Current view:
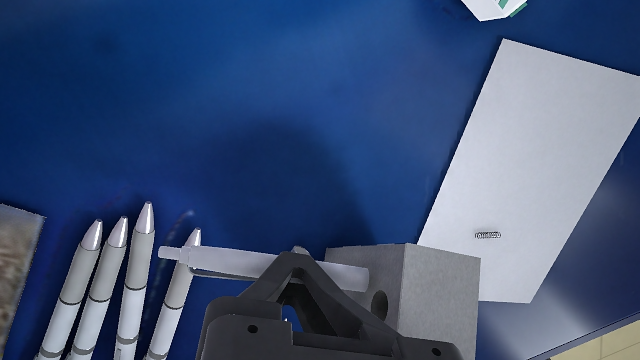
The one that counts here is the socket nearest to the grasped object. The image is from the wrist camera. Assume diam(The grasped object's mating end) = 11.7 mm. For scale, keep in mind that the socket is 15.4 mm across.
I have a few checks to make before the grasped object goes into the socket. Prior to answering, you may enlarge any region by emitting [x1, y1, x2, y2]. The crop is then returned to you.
[270, 200, 430, 360]
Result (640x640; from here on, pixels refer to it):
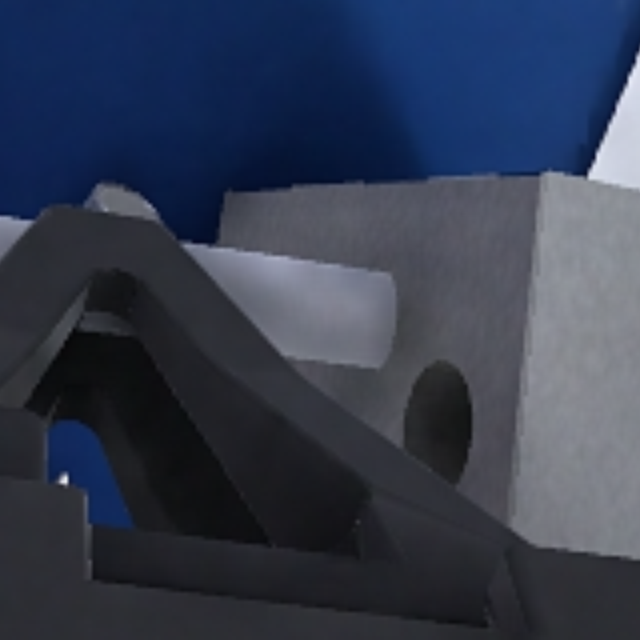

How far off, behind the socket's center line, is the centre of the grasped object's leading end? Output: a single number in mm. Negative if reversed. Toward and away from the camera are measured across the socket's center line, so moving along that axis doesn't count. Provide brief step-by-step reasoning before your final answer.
Leading end at (381, 320), socket at (436, 429)
Gap along the axis ≈ 1.9 mm
Pushed straight in, it lands at (395, 322)
Its miss has a component of 53.5 px away from the viewer
Scale that way ≈ 4.29 px/mm
Offset = 53.5 / 4.29 = 12.5 mm
Final answer: 12.5

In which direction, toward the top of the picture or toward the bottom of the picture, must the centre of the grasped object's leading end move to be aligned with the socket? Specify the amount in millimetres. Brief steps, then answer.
Leading end at (381, 320), socket at (436, 429)
Gap along the axis ≈ 1.9 mm
Pushed straight in, it lands at (395, 322)
Its miss has a component of 99.6 px toward the top of the picture
Scale that way ≈ 8.79 px/mm
Offset = 99.6 / 8.79 = 11.3 mm
Final answer: 11.3 mm down

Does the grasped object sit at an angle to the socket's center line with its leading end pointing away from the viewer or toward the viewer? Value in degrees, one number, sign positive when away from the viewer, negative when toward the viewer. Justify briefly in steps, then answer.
Leading end at (381, 320)
10 mm back along its center line: (301, 309)
If it were straight, that would be at (307, 308)
The difference has a component of 6.4 px away from the viewer
At about 3.7 px/mm, that's 6.4 / 3.7 = 1.7 mm
Its back end leans asin(1.7 / 10) = 10° that way, so its leading end points toward the viewer
Final answer: -10

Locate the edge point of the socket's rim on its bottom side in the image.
(428, 501)

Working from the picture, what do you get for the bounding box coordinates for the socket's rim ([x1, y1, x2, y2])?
[402, 360, 472, 500]

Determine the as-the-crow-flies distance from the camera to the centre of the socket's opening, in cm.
20.7 cm

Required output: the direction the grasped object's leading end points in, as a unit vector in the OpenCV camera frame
[0.97, 0.17, 0.19]

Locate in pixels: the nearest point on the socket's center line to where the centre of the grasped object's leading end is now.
(421, 427)
